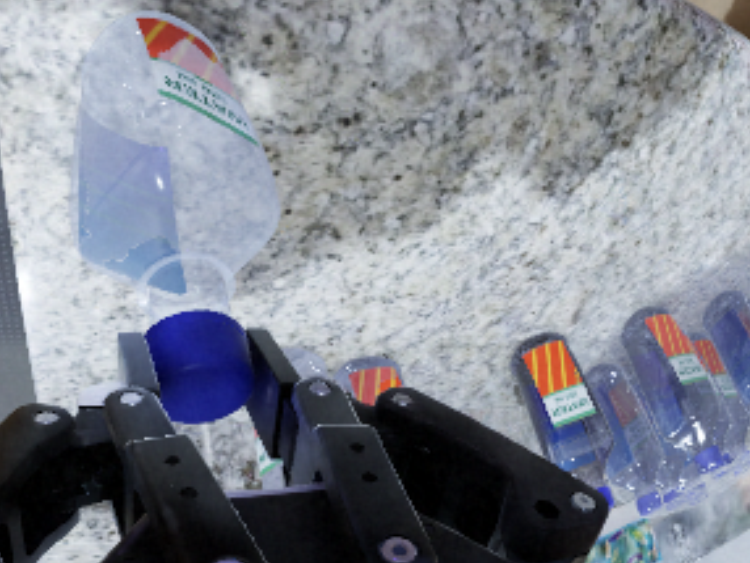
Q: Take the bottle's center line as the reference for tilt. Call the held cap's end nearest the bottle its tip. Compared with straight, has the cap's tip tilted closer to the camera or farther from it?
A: Farther from the camera.
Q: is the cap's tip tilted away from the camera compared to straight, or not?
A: yes
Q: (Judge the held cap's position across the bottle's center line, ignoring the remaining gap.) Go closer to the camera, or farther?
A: Farther.
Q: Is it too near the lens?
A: Yes
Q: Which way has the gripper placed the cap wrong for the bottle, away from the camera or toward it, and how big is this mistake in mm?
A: Toward the camera, 2 mm.
